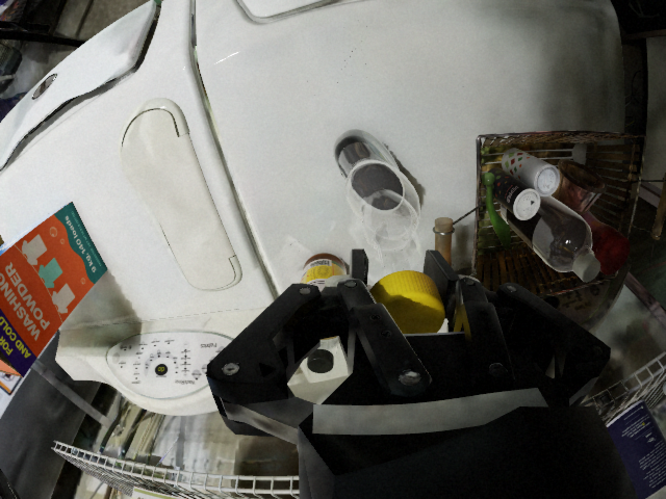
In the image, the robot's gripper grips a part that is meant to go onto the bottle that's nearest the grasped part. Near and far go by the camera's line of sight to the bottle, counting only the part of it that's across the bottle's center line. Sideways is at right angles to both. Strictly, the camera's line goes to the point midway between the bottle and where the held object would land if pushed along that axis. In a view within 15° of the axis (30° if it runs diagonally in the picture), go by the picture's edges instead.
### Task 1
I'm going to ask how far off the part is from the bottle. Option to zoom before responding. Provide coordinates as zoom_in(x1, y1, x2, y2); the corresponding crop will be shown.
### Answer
zoom_in(320, 200, 480, 360)
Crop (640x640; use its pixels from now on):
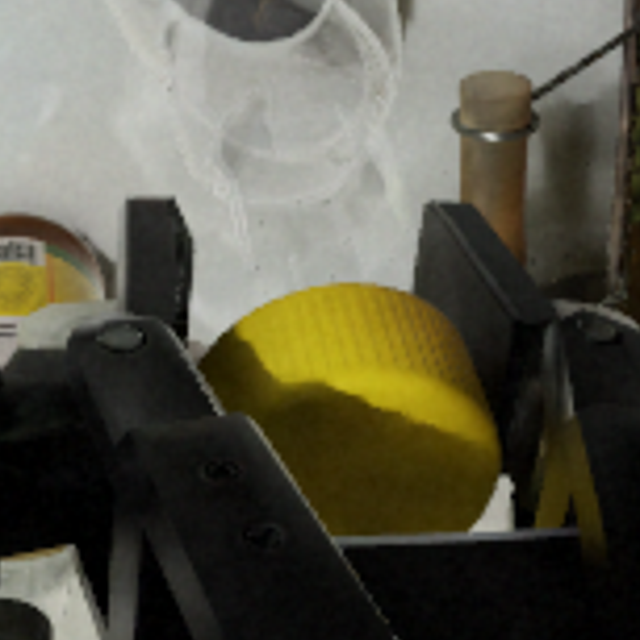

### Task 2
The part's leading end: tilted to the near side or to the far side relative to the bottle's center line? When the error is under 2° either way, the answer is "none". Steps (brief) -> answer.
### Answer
If it were straight, the part would be seen about 42° from end-on
It's seen about 42° from end-on
Its rear end leans 42 - 42 = 0°
Final answer: none

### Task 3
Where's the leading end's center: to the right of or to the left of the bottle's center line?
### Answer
left

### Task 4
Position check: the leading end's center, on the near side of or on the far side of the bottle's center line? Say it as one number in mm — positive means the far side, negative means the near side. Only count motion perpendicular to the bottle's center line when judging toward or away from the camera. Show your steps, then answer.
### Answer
Leading end at x=330, y=400, bottle at x=326, y=222
Gap along the axis ≈ 47.1 mm
Pushed straight on, it lands at x=271, y=197
Its miss has a component of 41.0 px to the near side
Scale that way ≈ 5.47 px/mm
Offset = 41.0 / 5.47 = 7.5 mm
Final answer: -7.5
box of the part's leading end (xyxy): [186, 281, 470, 502]
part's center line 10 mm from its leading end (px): x=344, y=456
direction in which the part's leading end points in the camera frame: [0.01, -0.51, 0.86]
